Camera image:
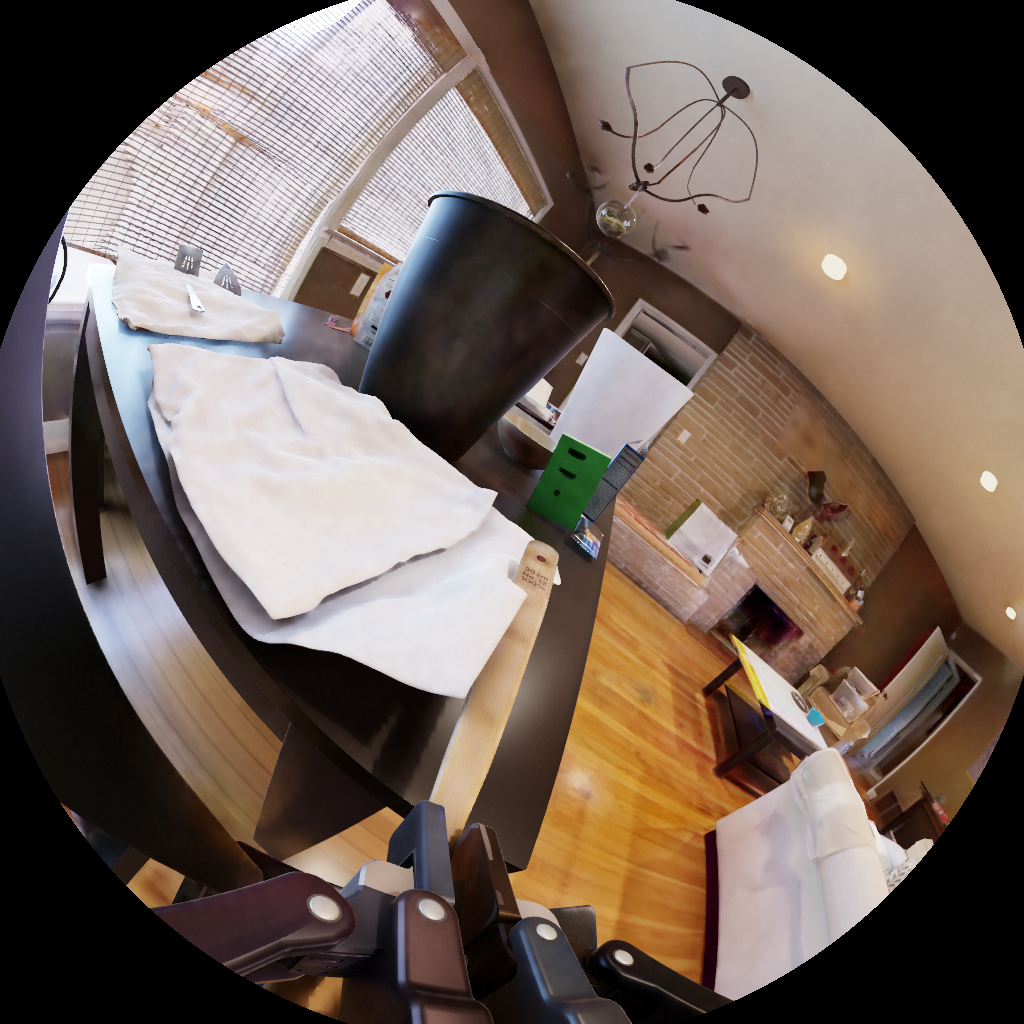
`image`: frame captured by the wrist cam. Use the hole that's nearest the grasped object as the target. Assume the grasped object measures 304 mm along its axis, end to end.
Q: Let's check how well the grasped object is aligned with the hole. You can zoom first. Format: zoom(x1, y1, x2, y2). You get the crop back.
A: zoom(420, 430, 640, 650)
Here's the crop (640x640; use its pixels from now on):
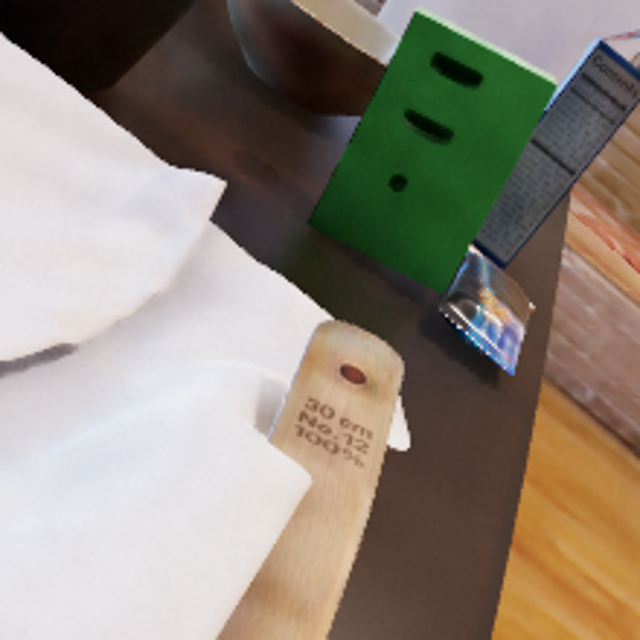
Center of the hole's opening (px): (426, 128)
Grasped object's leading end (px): (359, 342)
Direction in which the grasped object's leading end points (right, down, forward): [0.22, -0.38, 0.90]
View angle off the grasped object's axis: 29 degrees
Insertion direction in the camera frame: [0.20, -0.28, 0.94]
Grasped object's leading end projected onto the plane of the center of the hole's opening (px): (424, 139)

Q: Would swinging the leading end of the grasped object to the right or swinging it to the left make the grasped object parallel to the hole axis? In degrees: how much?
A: 2 degrees left

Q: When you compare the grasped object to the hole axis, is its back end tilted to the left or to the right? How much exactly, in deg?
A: 2 degrees left

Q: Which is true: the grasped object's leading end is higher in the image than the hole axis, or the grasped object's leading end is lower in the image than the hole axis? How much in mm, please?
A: 5.2 mm lower

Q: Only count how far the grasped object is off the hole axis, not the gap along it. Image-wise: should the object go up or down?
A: Up

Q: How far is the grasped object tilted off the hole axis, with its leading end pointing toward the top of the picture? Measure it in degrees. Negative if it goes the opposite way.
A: +6

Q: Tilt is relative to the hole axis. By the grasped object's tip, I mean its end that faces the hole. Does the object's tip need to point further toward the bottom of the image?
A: Yes
